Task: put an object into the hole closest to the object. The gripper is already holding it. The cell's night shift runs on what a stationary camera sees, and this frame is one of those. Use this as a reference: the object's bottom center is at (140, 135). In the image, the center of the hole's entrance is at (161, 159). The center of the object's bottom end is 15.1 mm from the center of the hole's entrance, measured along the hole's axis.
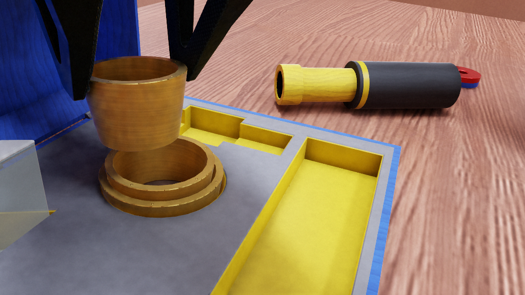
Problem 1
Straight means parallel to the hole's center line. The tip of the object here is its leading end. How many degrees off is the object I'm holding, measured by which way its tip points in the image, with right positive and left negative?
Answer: 2°
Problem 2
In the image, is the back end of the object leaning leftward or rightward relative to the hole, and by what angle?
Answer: Leftward, 2°
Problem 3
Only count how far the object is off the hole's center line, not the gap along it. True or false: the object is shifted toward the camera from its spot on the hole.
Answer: True
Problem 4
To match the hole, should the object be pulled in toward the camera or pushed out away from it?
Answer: Pushed out
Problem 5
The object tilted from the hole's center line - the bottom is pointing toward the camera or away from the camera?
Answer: toward
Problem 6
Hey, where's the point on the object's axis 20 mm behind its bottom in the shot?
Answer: (136, 91)
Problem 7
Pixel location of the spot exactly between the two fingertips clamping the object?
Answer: (132, 81)
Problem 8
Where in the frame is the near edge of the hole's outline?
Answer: (163, 185)
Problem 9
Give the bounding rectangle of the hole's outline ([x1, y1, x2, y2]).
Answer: [113, 137, 206, 185]
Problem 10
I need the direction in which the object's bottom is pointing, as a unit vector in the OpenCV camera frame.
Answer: [-0.04, 0.90, 0.43]
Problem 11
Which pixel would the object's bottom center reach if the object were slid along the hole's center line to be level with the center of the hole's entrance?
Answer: (142, 164)
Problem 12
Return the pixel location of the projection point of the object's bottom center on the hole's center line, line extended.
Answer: (160, 130)
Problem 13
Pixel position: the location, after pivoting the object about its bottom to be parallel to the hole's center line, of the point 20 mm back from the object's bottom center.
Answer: (137, 93)
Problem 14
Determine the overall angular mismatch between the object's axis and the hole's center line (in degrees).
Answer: 5
